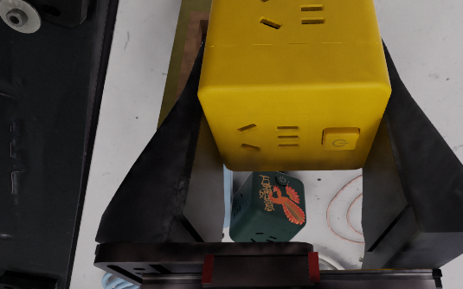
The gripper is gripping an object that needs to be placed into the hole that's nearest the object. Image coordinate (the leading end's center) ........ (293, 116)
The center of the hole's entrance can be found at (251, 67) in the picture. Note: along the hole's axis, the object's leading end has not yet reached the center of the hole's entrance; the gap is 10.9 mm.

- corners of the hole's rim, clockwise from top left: (200, 19), (308, 28), (309, 122), (185, 114)
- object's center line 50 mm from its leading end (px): (292, 39)
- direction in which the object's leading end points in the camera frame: [0.03, 0.53, 0.85]
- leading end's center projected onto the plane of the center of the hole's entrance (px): (291, 125)
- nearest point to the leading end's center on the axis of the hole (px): (252, 55)
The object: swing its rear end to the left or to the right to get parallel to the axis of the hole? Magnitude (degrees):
right, 8°
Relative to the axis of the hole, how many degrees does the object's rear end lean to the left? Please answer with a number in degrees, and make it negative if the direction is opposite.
8
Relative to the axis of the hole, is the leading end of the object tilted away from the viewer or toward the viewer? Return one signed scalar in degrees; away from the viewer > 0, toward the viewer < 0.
-6
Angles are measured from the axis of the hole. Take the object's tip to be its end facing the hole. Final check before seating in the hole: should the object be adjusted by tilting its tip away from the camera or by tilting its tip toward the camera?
It should be adjusted by tilting its tip 6° away from the camera.
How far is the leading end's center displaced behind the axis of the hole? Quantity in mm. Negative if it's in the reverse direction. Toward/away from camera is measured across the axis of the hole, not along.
-31.5
